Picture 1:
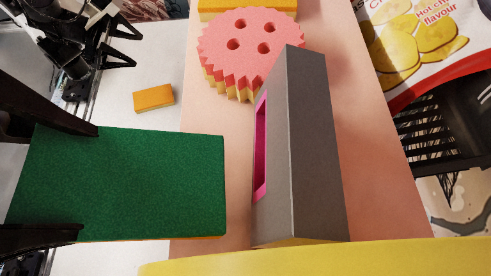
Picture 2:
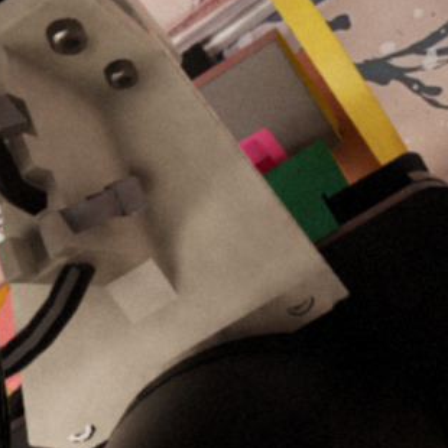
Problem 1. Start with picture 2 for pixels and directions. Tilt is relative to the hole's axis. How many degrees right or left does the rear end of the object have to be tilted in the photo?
4° left.

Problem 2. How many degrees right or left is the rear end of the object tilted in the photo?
4° right.

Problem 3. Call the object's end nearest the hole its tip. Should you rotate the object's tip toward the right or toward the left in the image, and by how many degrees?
Toward the right, 4°

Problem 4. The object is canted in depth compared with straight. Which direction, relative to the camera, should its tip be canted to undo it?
Toward the camera

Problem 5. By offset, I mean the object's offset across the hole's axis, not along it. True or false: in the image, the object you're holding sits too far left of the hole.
False

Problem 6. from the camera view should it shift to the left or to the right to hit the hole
to the left

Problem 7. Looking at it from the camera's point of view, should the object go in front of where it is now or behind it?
behind
